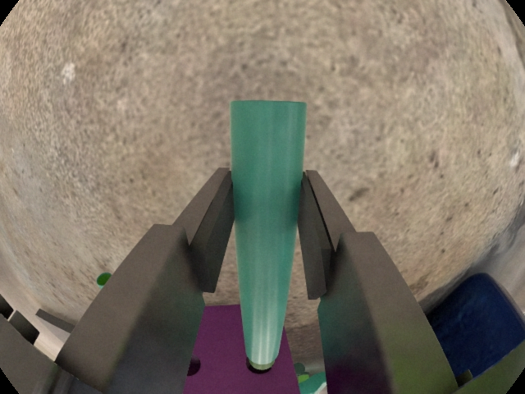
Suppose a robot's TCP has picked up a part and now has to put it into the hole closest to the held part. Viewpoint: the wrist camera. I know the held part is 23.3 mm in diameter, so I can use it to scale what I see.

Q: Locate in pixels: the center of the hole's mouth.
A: (259, 361)
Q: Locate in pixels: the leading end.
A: (261, 359)
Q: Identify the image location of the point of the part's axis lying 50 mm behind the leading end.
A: (262, 330)
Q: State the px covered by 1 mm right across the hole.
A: 1.1
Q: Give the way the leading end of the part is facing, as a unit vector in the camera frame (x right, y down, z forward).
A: [-0.01, 0.90, 0.43]
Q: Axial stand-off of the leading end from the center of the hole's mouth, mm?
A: Can't tell exactly at this size: probably 12 to 35 mm. A closer look would settle it.
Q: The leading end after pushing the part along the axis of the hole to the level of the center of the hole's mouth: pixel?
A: (261, 369)
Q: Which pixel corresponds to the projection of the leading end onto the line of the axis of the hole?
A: (259, 350)
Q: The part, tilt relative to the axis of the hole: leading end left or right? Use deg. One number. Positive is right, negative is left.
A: -1
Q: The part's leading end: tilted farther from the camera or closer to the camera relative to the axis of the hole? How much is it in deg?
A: Closer, 2 degrees
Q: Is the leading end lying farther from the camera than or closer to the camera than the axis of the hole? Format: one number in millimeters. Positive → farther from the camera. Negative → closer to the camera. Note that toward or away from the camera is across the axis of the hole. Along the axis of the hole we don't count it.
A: -8.1
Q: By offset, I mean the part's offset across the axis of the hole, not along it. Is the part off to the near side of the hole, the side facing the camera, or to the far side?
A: near
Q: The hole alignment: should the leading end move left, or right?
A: Left
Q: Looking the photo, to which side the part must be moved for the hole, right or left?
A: Left
